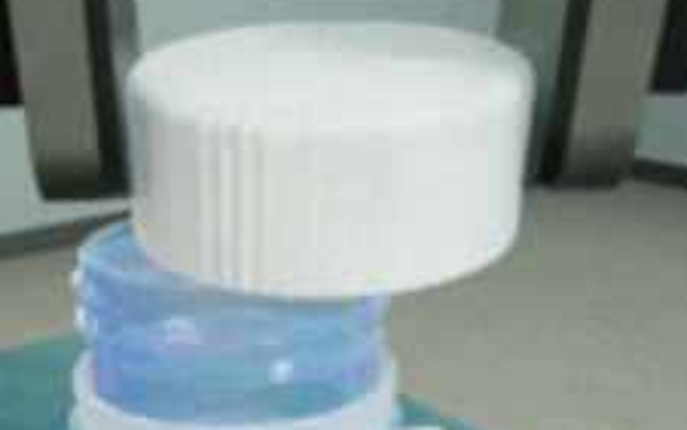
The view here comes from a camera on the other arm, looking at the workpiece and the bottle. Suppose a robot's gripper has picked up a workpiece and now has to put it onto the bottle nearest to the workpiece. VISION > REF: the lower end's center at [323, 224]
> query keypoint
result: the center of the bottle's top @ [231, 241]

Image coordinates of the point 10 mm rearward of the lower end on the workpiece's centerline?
[326, 88]
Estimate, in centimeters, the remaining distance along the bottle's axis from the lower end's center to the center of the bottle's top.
0.28 cm
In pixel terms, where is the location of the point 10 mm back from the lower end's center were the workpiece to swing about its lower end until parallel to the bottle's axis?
[326, 86]
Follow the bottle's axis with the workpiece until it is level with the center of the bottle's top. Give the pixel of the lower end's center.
[322, 259]
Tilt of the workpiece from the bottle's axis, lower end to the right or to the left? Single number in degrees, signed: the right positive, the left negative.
0
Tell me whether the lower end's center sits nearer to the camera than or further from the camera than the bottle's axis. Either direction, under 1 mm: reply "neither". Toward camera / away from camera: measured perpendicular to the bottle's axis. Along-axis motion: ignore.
nearer
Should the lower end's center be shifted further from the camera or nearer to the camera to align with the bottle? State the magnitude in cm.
further, 0.62 cm
